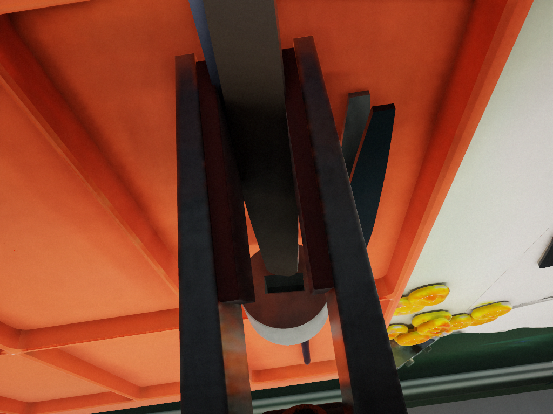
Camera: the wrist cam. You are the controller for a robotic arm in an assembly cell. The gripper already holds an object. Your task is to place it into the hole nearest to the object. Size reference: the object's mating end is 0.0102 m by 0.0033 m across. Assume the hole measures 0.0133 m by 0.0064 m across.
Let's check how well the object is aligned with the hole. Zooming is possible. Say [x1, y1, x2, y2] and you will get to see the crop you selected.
[220, 200, 330, 310]
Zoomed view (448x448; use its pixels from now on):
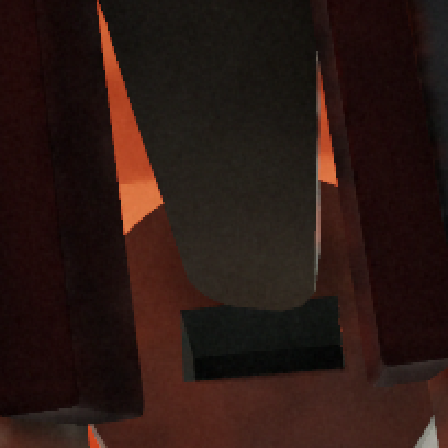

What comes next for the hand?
Twist the object 11° counterclockwise, as seen from its rear end. Then slide it straight in.

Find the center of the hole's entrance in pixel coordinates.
(261, 338)

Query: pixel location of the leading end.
(258, 289)

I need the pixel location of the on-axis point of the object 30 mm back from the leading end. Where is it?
(219, 90)

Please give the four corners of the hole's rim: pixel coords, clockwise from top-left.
(180, 309), (337, 295), (344, 367), (183, 382)

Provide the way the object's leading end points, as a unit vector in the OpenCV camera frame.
[0.09, 0.55, 0.83]

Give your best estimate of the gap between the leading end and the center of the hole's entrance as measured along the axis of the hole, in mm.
9.8 mm

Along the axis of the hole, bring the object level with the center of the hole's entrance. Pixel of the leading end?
(266, 337)

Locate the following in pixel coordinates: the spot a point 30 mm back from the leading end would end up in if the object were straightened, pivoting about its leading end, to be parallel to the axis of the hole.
(222, 93)

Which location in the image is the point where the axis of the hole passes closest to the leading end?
(252, 289)
